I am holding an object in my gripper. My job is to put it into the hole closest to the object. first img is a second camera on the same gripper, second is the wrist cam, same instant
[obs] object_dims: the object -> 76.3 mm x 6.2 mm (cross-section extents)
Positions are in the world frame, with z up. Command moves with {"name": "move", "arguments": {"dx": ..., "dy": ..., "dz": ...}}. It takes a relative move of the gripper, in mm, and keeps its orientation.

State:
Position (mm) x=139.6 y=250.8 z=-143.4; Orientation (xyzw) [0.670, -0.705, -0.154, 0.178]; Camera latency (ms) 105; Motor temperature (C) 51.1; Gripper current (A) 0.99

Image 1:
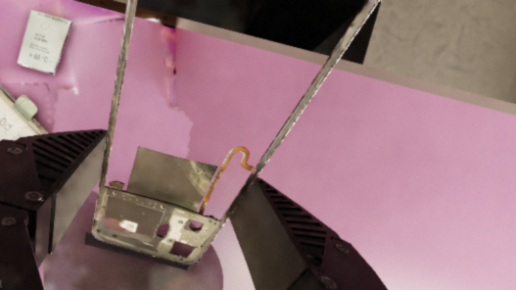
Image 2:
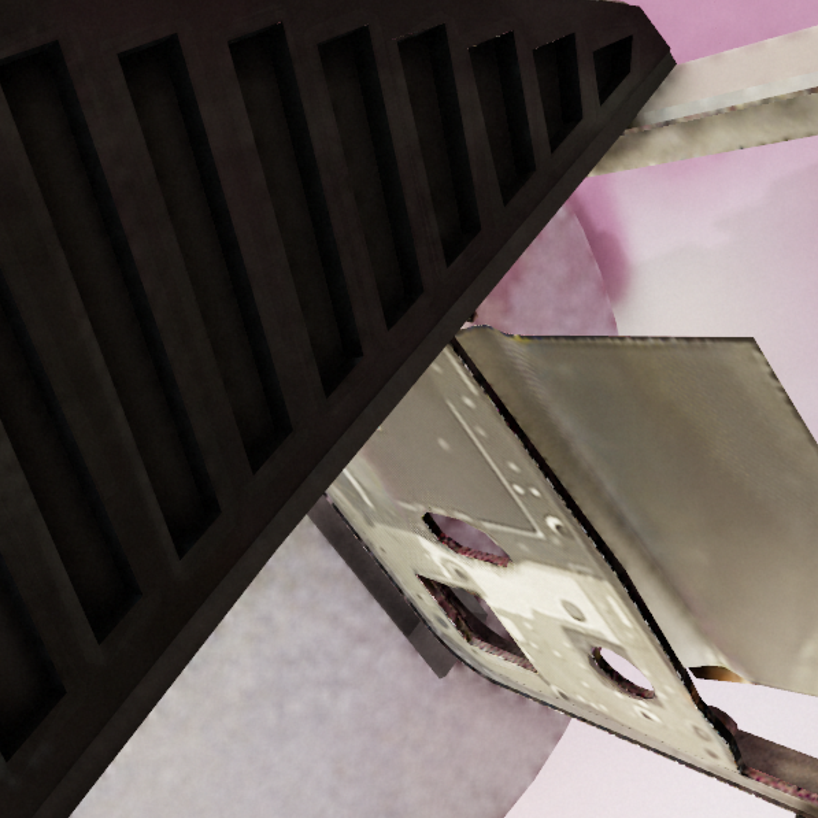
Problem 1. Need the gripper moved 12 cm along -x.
{"name": "move", "arguments": {"dx": -120.0, "dy": 0.0, "dz": 0.0}}
